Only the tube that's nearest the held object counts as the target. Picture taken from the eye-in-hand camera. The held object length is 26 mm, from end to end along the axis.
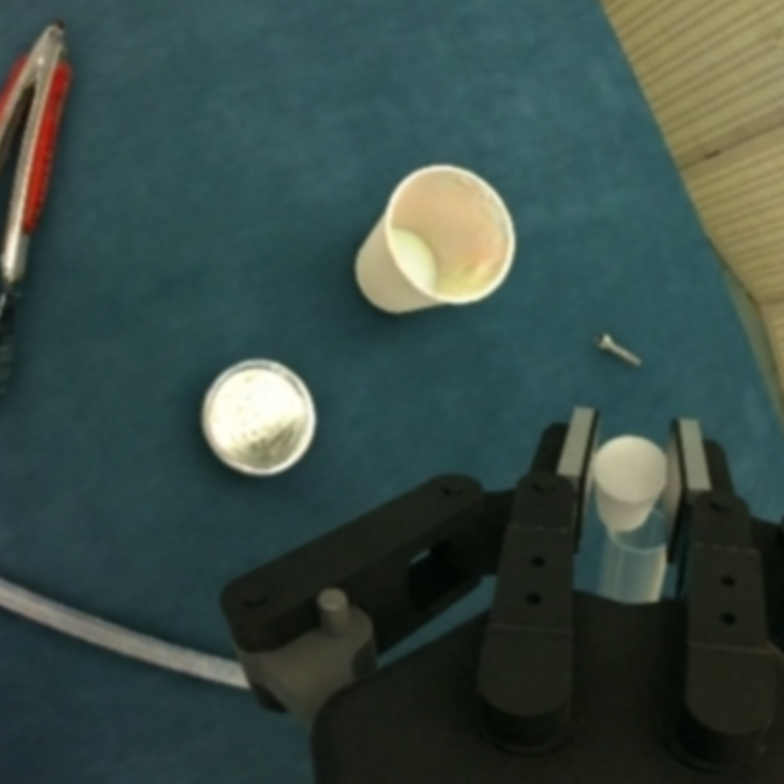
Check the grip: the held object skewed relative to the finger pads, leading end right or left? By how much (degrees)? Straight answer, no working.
0°
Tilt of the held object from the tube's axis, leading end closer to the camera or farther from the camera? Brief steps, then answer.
If it were straight, the held object would be seen about 49° from end-on
It's seen about 27° from end-on
Its tail end leans 49 - 27 = 22° closer to the camera, so its leading end points farther from the camera
Answer: Farther
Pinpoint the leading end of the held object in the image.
[622, 509]
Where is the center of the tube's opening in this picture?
[640, 527]
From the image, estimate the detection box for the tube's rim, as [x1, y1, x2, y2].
[610, 507, 670, 548]
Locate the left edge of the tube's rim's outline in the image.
[610, 522]
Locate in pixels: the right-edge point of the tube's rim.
[670, 531]
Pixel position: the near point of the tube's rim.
[637, 548]
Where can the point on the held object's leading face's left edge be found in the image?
[597, 505]
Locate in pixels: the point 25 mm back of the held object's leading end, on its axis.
[630, 469]
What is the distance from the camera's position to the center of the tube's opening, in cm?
19.9 cm
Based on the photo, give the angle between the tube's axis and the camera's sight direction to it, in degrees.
47°
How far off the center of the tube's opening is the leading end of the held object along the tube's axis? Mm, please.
6.1 mm
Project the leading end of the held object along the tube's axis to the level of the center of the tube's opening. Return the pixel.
[620, 523]
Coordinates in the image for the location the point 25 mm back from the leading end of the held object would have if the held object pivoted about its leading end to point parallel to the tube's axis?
[632, 444]
